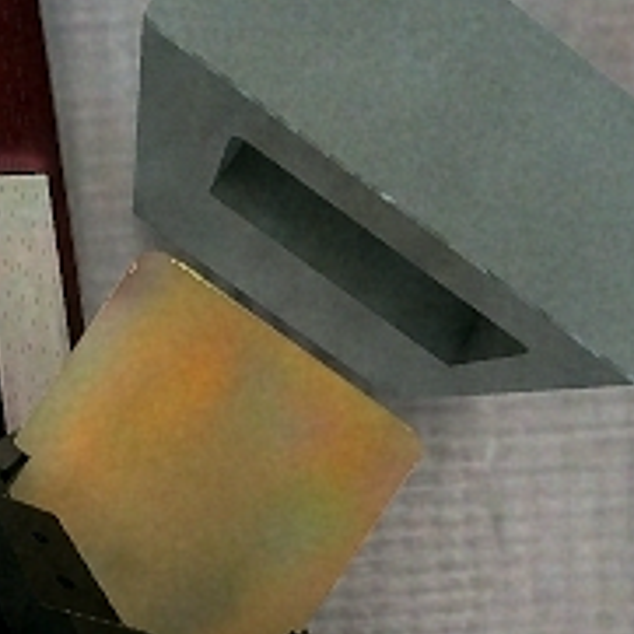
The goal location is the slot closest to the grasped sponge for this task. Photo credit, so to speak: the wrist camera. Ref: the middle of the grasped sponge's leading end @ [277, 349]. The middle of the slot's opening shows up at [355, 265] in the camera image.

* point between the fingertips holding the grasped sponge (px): [133, 546]
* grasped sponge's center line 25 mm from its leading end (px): [215, 440]
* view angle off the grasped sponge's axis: 77 deg
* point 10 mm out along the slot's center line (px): [331, 301]
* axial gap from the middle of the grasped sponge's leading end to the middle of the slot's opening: 27 mm
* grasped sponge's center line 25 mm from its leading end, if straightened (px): [215, 440]
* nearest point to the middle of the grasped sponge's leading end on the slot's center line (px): [289, 362]
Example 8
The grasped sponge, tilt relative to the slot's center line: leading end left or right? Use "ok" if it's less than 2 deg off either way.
ok
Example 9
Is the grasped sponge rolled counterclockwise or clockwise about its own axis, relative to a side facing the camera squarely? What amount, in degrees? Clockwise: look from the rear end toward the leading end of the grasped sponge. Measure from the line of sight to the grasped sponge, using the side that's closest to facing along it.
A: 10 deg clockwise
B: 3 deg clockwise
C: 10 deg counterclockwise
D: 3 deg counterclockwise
A
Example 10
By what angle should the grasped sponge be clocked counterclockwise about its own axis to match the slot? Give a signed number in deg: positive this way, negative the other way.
2
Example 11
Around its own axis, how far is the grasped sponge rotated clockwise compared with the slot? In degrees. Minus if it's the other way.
2
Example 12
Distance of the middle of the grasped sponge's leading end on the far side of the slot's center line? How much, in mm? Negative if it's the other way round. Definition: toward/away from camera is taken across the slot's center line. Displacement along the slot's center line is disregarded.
-5
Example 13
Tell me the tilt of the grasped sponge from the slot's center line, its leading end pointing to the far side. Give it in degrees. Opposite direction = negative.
1
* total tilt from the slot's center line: 1 deg
